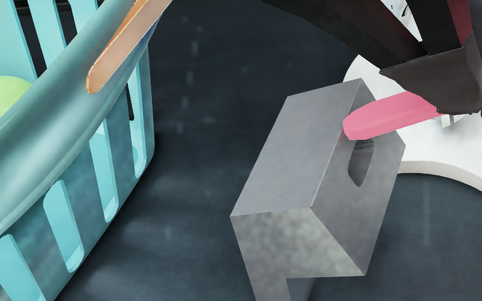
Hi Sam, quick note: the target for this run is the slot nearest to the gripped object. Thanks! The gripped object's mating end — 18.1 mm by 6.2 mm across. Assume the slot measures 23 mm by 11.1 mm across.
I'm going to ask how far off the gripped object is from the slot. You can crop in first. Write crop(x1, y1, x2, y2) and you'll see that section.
crop(242, 20, 482, 260)
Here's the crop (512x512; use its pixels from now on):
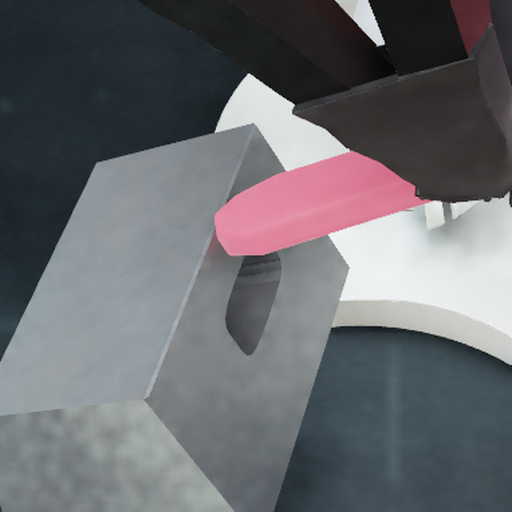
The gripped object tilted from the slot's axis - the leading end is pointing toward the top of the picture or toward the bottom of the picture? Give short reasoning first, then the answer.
Leading end at (225, 225)
30 mm back along its center line: (384, 182)
If it were straight, that would be at (391, 192)
The difference has a component of 10.5 px toward the top of the picture
At about 6.53 px/mm, that's 10.5 / 6.53 = 1.6 mm
Its back end leans asin(1.6 / 30) = 3° that way, so its leading end points toward the bottom of the picture
So: down
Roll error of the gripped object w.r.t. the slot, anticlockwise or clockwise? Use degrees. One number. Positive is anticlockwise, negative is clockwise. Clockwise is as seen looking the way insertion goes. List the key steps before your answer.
Across its leading end, its midline runs from (216, 211) to (234, 239)
Matched to the slot, that would run from (215, 213) to (235, 237)
So it's rolled about 9° clockwise
So: -9
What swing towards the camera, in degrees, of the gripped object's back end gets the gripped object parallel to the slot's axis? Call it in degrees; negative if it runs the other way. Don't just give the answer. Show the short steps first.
Leading end at (225, 225)
30 mm back along its center line: (384, 182)
If it were straight, that would be at (391, 192)
The difference has a component of 4.8 px nearer to the camera
At about 2.91 px/mm, that's 4.8 / 2.91 = 1.6 mm
Its back end leans asin(1.6 / 30) = 3° that way, so its leading end points further from the camera
So: -3
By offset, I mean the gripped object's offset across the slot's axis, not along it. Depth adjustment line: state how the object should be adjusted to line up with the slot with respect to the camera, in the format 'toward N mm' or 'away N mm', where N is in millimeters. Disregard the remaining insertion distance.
away 7.8 mm
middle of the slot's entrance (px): (254, 292)
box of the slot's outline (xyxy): [225, 231, 281, 354]
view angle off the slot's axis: 59°
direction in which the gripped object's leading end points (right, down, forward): [-0.70, 0.19, 0.69]
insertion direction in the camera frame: [-0.74, 0.15, 0.65]
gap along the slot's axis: 1.6 mm
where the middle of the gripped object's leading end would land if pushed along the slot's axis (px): (217, 227)
